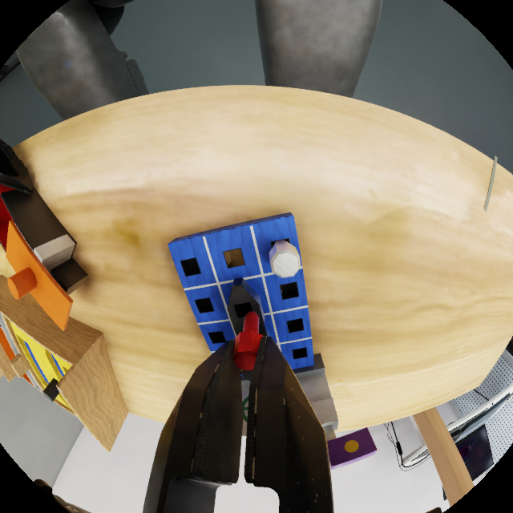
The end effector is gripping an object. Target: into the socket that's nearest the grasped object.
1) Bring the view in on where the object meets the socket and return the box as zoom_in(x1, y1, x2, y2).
zoom_in(210, 280, 310, 380)
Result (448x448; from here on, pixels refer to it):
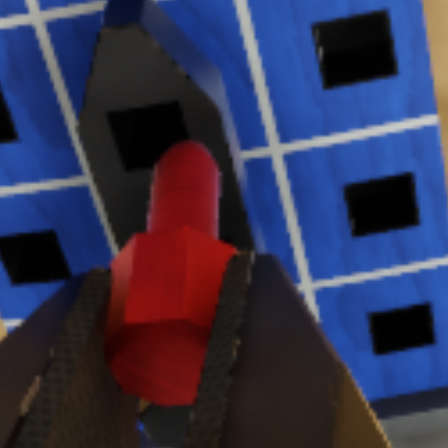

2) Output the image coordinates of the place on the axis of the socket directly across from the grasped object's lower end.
(148, 153)

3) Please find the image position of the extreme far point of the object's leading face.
(186, 174)

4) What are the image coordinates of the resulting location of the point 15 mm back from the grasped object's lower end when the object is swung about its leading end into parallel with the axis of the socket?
(180, 252)

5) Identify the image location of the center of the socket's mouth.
(151, 137)

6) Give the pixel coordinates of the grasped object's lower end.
(188, 154)

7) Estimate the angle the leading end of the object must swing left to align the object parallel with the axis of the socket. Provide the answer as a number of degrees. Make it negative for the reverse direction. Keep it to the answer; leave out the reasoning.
0

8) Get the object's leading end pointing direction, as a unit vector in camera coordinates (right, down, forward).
[0.04, -0.43, 0.90]

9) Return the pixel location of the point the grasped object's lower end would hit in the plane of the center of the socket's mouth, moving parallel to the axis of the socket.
(189, 138)

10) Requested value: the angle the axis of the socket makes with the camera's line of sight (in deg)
34

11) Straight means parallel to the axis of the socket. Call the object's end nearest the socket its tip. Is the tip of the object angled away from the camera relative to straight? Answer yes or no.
no

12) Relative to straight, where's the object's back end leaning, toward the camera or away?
It's leaning away from the camera.

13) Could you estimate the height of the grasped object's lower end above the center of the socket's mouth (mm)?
3
